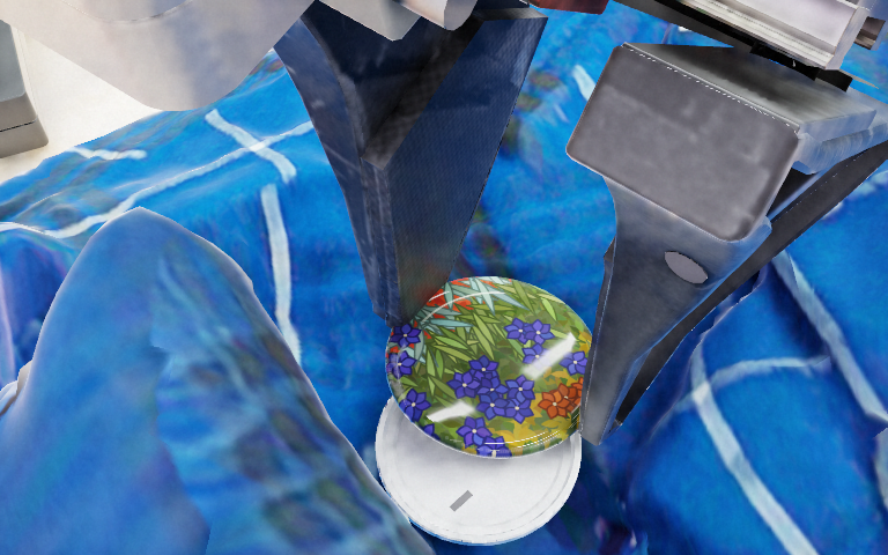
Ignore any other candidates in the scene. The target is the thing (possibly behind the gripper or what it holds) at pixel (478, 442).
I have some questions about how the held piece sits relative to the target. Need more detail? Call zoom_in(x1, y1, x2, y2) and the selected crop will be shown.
zoom_in(300, 85, 770, 555)
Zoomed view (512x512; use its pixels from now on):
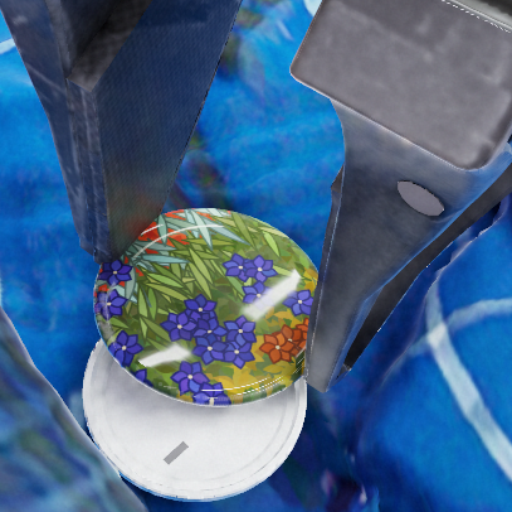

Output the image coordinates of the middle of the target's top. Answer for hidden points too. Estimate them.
(194, 389)

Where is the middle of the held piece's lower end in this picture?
(210, 306)

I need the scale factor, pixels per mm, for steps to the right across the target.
5.4

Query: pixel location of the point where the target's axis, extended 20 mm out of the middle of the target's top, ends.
(197, 342)

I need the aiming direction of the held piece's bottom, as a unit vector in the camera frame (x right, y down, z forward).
[-0.07, 0.63, 0.77]

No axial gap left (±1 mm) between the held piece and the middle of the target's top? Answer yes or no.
No

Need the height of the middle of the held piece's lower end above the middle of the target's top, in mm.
8.9 mm

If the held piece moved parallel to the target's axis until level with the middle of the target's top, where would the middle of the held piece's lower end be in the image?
(209, 327)

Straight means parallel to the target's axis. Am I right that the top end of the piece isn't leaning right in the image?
No

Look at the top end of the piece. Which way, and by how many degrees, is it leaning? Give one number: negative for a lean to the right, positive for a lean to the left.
-4°

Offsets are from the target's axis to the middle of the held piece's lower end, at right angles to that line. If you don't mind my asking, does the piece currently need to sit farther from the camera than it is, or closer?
closer

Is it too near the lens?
No

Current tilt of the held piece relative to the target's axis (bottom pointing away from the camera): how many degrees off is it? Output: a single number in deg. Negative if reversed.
-9

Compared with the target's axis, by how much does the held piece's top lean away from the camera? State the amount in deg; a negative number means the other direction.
9
